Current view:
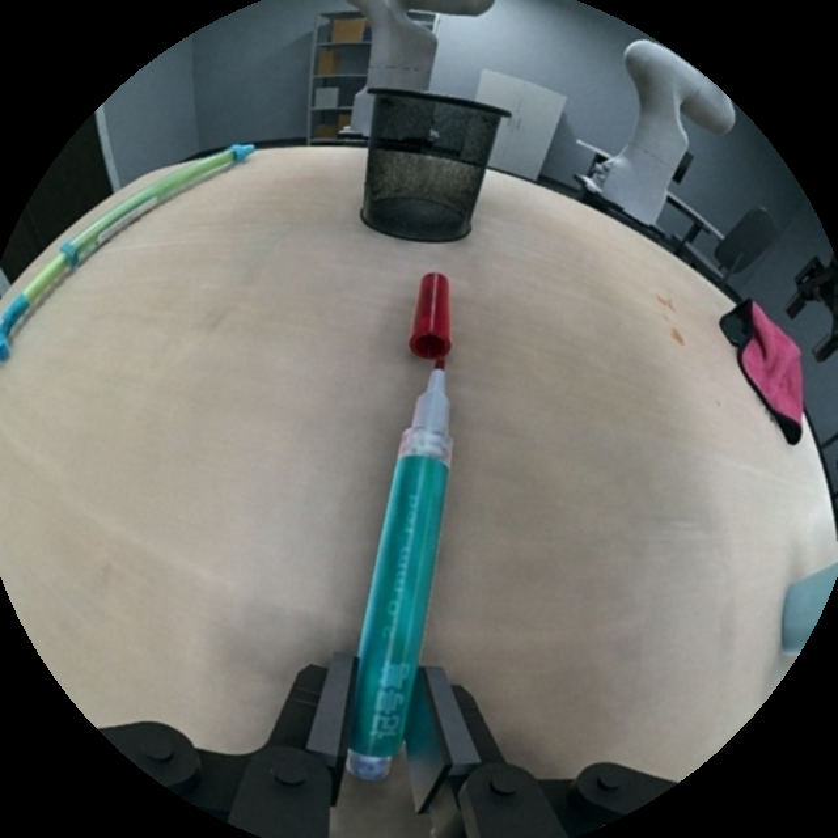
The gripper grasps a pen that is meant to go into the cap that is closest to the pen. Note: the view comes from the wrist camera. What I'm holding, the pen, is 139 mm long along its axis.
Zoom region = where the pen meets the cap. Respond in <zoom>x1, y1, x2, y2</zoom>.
<zoom>380, 300, 520, 440</zoom>
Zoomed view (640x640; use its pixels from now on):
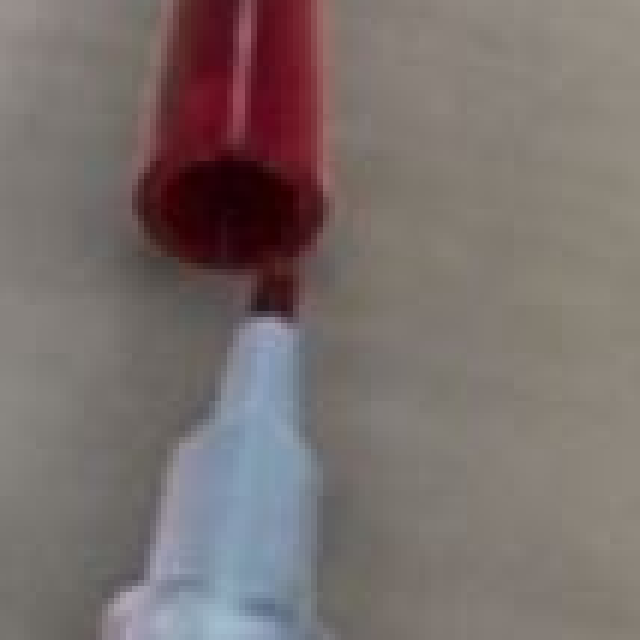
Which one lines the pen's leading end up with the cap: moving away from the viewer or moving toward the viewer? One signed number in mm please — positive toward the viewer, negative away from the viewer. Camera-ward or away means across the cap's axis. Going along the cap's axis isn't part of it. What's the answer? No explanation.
0.0
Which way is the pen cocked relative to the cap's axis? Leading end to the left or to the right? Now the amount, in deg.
5° right
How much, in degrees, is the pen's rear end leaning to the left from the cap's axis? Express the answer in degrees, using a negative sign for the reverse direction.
5
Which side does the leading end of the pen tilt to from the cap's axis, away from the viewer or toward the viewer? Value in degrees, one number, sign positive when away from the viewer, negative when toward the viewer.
1
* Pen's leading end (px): (279, 273)
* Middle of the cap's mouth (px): (229, 210)
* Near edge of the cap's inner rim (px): (231, 159)
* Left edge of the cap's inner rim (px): (157, 206)
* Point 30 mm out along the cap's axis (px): (206, 507)
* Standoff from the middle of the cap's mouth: 6.8 mm
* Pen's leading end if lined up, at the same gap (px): (225, 270)
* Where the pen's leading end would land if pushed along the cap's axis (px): (282, 214)
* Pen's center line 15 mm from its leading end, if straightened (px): (272, 420)
